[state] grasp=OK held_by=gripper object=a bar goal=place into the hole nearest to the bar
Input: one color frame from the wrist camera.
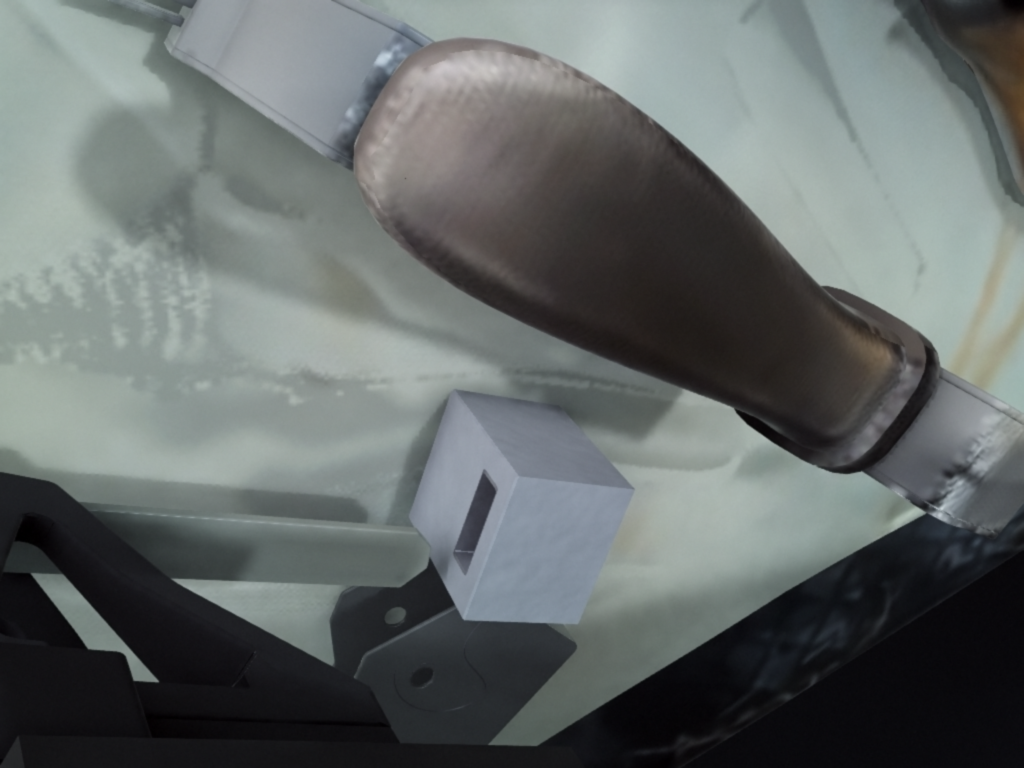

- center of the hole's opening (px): (474, 522)
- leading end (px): (428, 557)
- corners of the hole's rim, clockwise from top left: (483, 471), (496, 490), (466, 573), (454, 552)
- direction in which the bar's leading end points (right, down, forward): [0.85, 0.14, 0.50]
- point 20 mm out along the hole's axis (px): (387, 514)
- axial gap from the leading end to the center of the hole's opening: 6 mm
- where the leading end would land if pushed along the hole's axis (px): (452, 559)
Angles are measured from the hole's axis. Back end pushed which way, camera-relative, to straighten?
Away from the camera.
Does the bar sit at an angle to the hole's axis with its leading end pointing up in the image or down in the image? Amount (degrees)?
0°
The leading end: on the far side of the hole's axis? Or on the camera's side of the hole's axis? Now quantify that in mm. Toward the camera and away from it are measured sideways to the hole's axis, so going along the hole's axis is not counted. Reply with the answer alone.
9 mm to the far side
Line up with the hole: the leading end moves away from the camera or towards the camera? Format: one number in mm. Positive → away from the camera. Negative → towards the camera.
-9
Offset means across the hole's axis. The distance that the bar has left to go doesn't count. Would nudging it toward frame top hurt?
No
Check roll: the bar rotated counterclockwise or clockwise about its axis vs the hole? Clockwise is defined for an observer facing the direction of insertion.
clockwise
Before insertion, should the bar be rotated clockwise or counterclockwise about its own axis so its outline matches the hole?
counterclockwise
